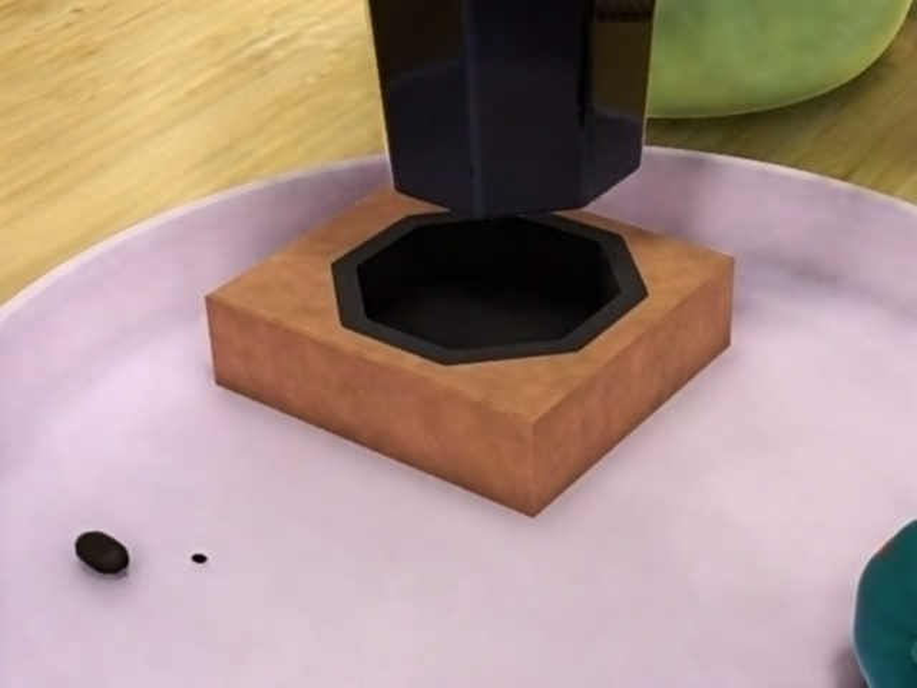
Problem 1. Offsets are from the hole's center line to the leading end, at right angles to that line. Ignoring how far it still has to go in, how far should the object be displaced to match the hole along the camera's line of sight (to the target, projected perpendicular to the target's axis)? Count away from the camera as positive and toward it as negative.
-3.7 mm
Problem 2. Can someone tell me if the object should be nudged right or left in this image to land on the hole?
It should be nudged left.
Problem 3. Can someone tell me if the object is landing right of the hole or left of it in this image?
It's landing right of it.
